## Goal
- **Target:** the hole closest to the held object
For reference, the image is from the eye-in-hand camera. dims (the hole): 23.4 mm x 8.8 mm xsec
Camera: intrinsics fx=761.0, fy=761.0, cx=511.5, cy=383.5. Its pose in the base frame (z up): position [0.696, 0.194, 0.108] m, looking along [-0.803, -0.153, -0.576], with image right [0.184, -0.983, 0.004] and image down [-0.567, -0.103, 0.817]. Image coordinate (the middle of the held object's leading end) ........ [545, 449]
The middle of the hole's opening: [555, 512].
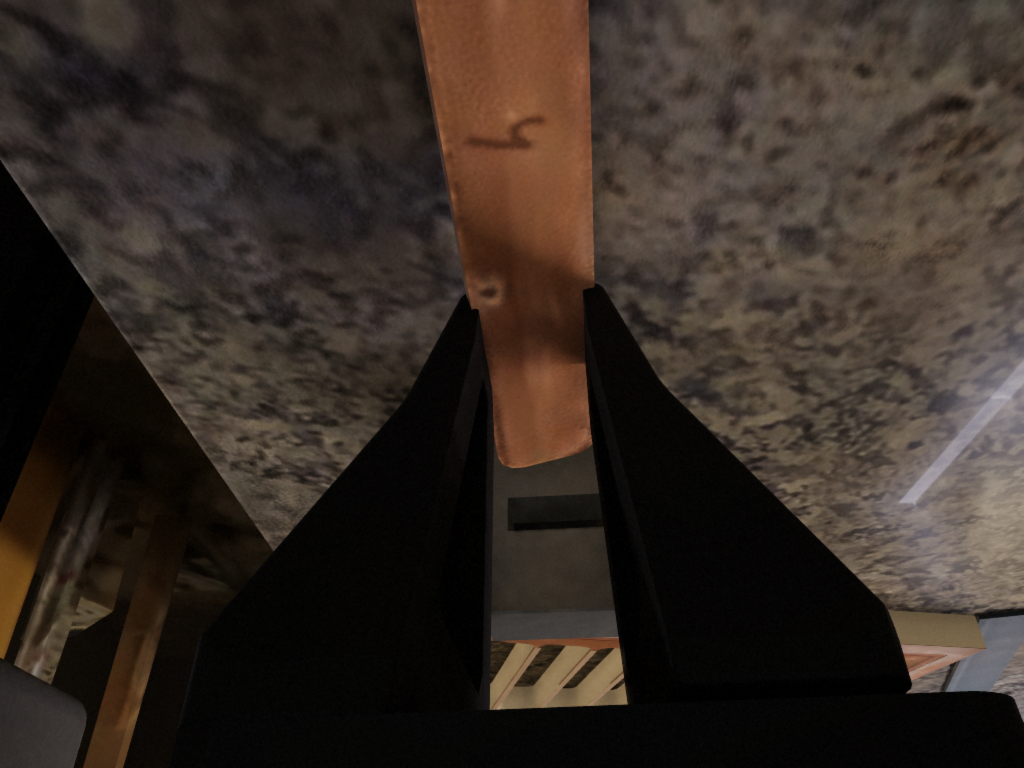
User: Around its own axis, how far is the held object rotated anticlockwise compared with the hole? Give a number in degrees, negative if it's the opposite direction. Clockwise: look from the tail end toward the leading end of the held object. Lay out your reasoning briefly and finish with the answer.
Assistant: Across its leading end, its midline runs from [505, 459] to [585, 439]
Matched to the hole, that would run from [504, 451] to [587, 447]
So it's rolled about 14° anticlockwise
Answer: +14
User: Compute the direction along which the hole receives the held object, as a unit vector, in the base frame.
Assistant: [-0.96, -0.28, 0.00]
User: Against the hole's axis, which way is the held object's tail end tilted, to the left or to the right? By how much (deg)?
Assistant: 1° right
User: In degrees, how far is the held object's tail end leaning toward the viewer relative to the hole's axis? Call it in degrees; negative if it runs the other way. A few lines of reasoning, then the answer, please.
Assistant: If it were straight, the held object would be seen about 30° from end-on
It's seen about 38° from end-on
Its tail end leans 38 - 30 = 8° away from the viewer, so its leading end points toward the viewer
Answer: -8
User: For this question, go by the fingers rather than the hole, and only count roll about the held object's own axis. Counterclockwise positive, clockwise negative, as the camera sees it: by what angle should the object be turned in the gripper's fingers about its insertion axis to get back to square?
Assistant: -13°
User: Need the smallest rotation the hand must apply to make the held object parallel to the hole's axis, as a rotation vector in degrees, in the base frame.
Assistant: [2, -7, 0]
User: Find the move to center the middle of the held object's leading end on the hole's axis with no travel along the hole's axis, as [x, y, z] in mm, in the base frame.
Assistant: [0.1, -0.3, -0.4]
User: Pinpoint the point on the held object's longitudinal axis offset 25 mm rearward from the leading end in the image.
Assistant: [537, 366]
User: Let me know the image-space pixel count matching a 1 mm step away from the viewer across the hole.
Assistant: 3.8
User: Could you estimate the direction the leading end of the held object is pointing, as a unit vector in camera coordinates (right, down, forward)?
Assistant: [0.10, 0.67, 0.73]
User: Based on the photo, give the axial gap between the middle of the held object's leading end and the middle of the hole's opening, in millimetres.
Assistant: 30.7
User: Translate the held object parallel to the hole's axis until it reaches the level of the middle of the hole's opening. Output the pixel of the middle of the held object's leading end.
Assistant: [554, 513]
